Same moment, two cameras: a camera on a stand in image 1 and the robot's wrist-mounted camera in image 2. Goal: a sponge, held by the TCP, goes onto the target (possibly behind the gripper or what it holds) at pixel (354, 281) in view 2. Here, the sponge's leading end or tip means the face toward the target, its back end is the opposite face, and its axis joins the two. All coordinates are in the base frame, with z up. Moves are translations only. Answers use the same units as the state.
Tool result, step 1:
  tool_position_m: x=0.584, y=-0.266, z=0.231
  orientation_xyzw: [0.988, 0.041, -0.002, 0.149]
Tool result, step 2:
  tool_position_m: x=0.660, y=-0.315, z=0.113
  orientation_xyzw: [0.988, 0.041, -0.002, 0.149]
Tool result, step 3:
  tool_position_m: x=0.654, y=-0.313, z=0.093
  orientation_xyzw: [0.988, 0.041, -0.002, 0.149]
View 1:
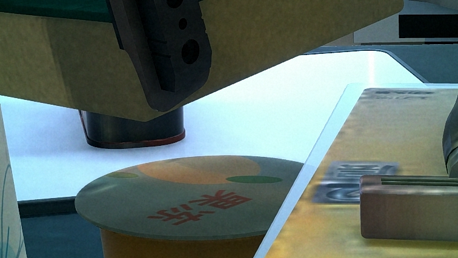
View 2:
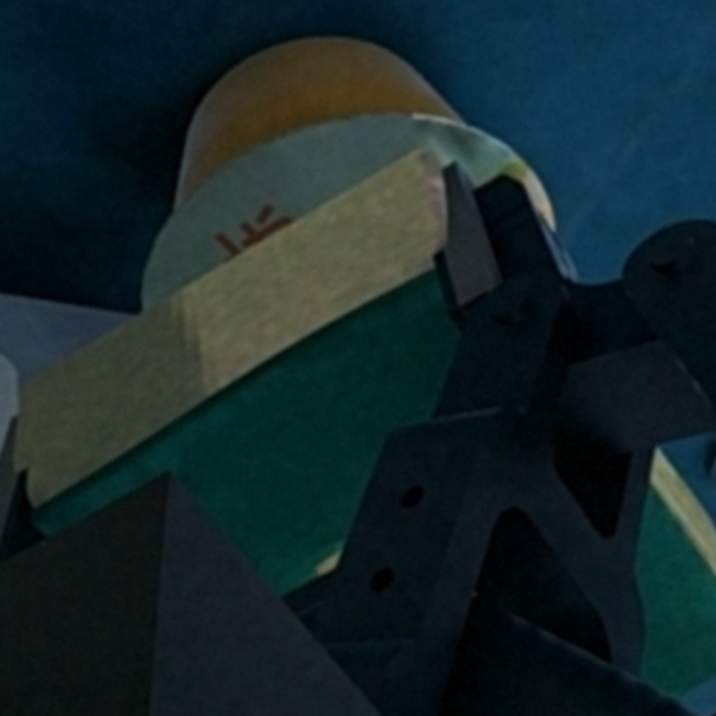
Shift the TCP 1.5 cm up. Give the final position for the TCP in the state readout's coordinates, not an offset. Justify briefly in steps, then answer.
Now at x=0.654, y=-0.313, z=0.093
Move by x=0.000, y=0.000, z=0.015
x: 0.654 + 0.000 = 0.654
y: -0.313 + 0.000 = -0.313
z: 0.093 + 0.015 = 0.108
Answer: x=0.654, y=-0.313, z=0.108

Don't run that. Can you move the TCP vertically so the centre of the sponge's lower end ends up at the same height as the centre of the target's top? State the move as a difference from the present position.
x=0.000, y=0.000, z=-0.044
